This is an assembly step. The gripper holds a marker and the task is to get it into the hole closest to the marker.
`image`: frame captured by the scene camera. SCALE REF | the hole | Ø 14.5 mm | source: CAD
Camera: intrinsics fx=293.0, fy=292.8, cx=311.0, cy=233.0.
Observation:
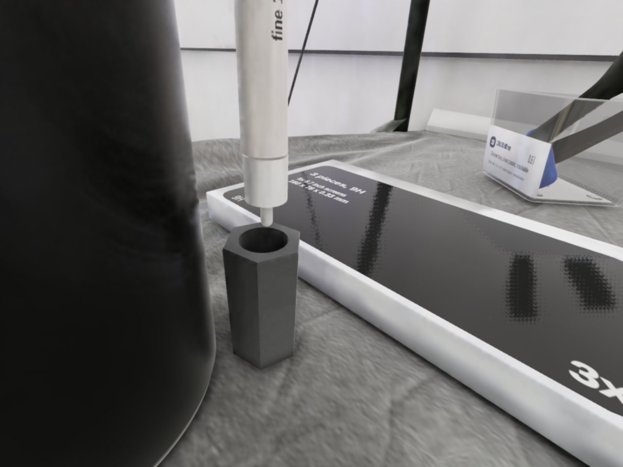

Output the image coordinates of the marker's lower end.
[266, 225]
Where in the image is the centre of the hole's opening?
[263, 239]
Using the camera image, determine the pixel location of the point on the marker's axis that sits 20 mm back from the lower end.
[265, 159]
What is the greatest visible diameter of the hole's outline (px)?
50 px
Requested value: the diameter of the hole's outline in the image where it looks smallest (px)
26 px
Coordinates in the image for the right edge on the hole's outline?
[288, 238]
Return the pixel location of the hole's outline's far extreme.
[263, 227]
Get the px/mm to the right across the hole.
3.5
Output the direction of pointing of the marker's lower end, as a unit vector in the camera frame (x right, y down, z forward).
[-0.06, 0.86, 0.51]
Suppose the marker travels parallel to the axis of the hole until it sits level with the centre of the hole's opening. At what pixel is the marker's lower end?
[267, 234]
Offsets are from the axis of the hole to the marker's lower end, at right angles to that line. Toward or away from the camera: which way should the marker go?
Toward the camera
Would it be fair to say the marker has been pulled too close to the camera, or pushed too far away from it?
pushed
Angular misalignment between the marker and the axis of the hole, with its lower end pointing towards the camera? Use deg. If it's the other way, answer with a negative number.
0
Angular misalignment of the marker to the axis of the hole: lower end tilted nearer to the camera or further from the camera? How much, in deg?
0 degrees
